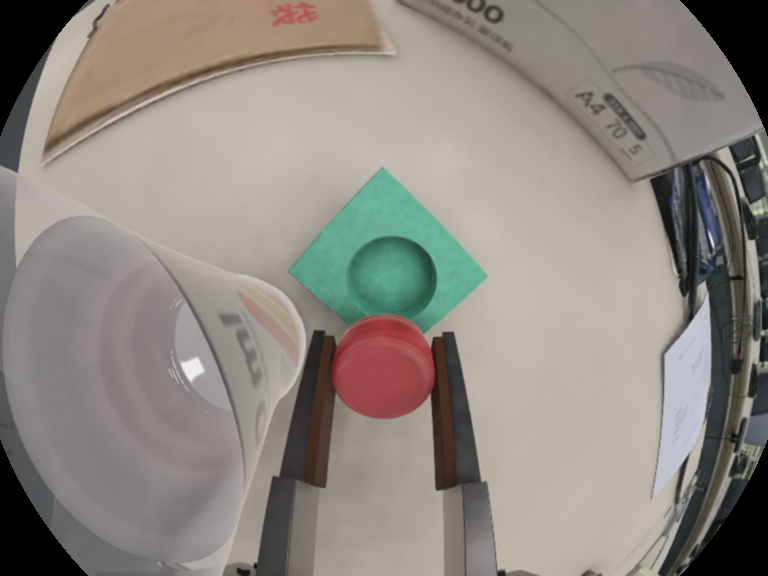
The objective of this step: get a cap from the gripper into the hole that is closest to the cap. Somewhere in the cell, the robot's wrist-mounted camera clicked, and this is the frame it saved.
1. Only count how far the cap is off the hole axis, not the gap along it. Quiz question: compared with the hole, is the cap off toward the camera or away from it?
Away from it
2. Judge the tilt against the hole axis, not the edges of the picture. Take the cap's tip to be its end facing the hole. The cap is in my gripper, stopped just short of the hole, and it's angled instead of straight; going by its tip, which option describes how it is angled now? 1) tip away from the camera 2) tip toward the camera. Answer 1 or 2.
1
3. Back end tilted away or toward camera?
toward
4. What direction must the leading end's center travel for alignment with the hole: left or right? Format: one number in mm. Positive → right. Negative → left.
2
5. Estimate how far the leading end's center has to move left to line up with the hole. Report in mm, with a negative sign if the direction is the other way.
-2
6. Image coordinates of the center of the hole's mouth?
[391, 281]
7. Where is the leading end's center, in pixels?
[383, 355]
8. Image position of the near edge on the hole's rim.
[392, 235]
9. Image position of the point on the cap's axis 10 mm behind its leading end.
[383, 370]
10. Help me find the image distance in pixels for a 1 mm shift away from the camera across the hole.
2.6
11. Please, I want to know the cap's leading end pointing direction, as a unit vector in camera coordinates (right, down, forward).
[0.02, -0.26, 0.97]
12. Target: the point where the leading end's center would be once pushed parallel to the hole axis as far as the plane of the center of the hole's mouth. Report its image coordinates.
[384, 335]
